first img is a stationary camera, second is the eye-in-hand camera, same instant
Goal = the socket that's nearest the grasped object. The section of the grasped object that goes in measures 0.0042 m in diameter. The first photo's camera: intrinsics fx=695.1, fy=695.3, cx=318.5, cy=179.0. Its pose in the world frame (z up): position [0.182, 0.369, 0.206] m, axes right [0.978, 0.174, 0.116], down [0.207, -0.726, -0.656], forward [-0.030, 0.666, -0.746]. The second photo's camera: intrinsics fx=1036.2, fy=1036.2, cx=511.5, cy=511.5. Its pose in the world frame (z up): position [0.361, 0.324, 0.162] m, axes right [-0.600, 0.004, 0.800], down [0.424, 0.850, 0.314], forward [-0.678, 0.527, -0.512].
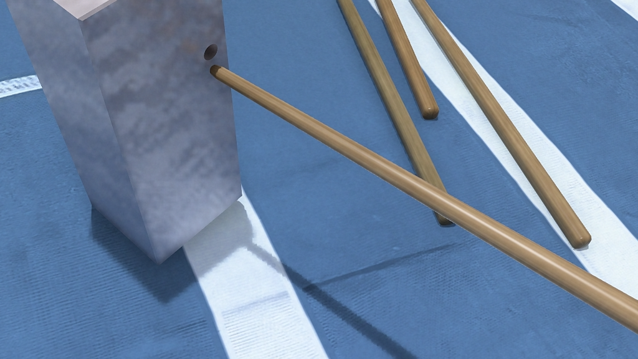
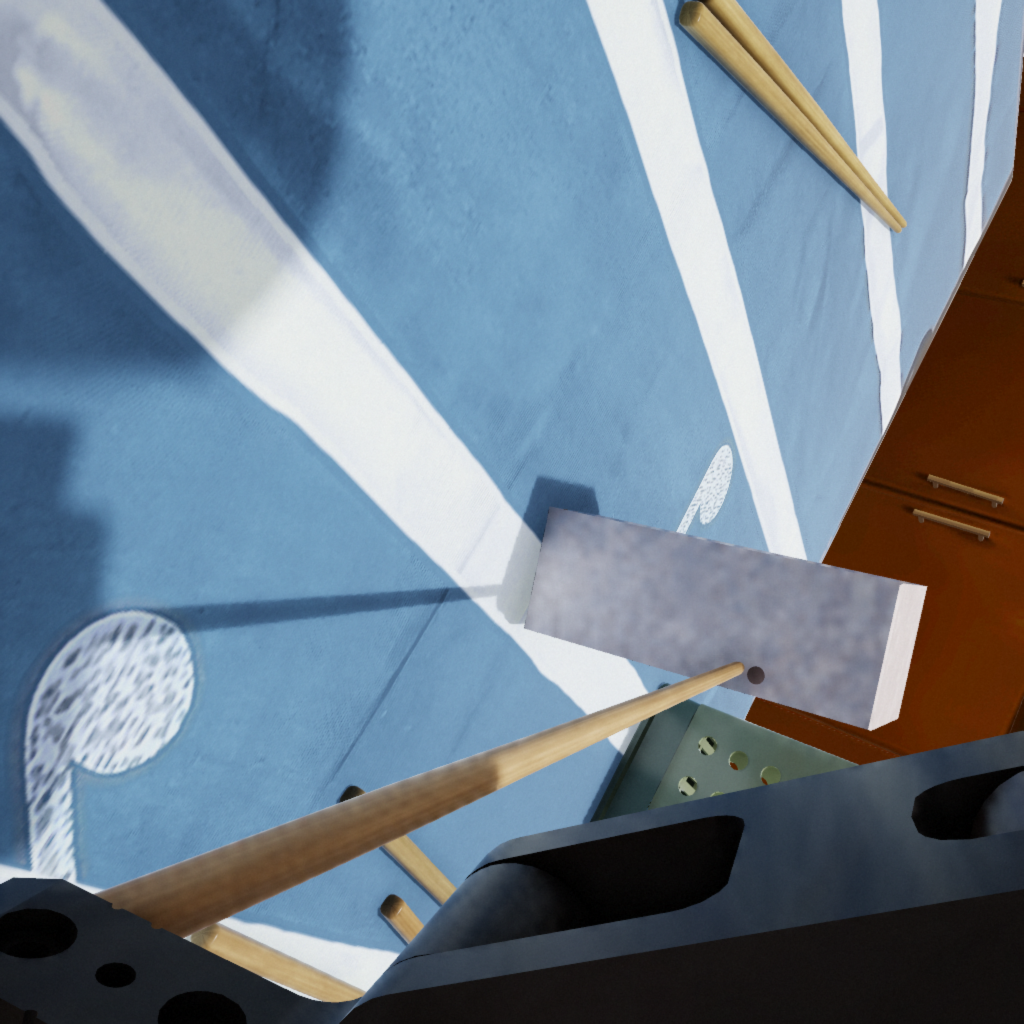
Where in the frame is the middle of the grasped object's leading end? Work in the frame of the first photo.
[212, 68]

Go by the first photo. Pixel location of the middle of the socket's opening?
[210, 52]

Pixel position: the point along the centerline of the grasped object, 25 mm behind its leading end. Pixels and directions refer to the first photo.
[280, 108]

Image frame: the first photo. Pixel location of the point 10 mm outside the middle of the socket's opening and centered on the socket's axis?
[235, 70]

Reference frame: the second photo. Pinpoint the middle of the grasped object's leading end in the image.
[740, 666]

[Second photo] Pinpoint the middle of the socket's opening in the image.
[755, 675]

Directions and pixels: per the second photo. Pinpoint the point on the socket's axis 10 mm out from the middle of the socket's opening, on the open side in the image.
[744, 677]

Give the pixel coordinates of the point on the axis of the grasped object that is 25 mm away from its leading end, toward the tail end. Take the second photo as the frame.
[710, 679]

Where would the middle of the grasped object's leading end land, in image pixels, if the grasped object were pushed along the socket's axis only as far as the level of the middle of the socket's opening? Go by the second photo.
[741, 666]

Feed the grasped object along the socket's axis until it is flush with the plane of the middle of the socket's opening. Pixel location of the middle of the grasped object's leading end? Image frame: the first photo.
[209, 66]

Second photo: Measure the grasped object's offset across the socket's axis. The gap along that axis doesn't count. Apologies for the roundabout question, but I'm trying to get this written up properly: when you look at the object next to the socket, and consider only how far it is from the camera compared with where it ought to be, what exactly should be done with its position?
Move it closer to the camera

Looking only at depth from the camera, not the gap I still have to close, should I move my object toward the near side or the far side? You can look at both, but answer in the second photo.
Toward the near side.

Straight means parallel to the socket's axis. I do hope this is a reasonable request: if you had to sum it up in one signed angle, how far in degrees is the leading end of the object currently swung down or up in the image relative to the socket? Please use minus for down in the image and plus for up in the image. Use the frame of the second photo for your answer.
+5°

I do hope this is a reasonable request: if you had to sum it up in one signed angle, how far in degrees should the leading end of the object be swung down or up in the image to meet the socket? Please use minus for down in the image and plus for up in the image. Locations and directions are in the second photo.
-5°

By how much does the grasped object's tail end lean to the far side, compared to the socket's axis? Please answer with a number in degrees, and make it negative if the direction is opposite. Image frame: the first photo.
+1

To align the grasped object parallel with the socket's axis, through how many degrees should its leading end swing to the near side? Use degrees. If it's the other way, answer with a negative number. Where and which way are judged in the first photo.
-1
